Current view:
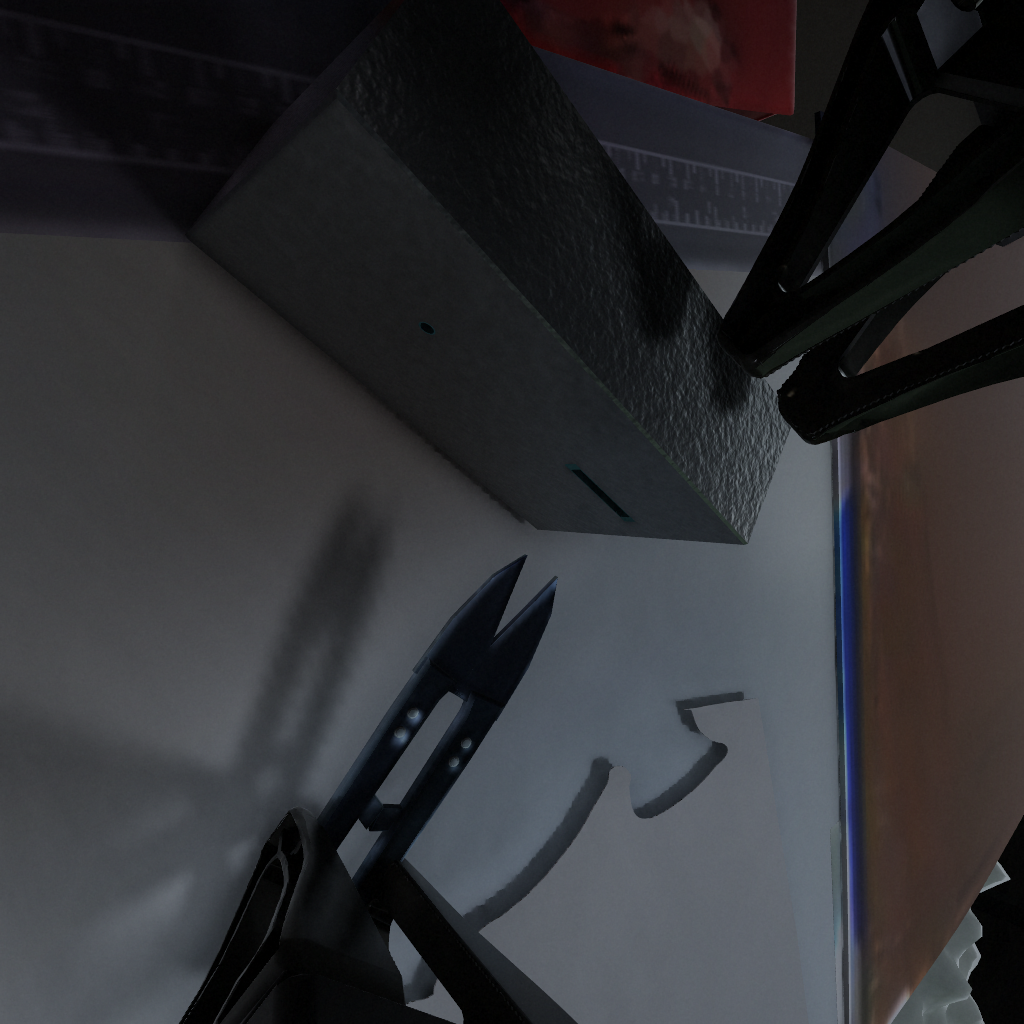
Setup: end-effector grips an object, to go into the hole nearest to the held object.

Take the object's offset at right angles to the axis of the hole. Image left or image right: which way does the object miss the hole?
Image left
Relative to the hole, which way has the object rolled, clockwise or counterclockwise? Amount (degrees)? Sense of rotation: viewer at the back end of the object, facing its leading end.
Counterclockwise, 13°
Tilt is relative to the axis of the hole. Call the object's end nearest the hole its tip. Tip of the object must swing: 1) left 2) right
1
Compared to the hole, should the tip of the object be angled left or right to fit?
Left.
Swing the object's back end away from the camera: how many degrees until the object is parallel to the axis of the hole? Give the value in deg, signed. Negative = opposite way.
-12
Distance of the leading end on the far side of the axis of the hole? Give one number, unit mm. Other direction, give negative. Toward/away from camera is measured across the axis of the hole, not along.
1.5
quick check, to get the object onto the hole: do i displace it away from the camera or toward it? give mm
toward the camera, 1.5 mm
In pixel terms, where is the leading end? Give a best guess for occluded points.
(541, 565)
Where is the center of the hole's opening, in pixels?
(601, 494)
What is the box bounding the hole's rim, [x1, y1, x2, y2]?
[570, 469, 629, 517]
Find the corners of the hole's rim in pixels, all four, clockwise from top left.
(570, 469), (580, 469), (629, 517), (620, 516)
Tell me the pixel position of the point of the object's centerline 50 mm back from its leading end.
(422, 745)
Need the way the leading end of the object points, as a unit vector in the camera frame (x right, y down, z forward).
[0.55, -0.83, 0.11]
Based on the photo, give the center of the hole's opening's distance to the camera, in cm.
17.6 cm
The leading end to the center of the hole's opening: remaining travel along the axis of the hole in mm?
22.6 mm
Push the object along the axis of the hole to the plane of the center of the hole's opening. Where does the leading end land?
(578, 486)
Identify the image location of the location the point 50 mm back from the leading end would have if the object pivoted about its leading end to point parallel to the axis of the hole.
(446, 766)
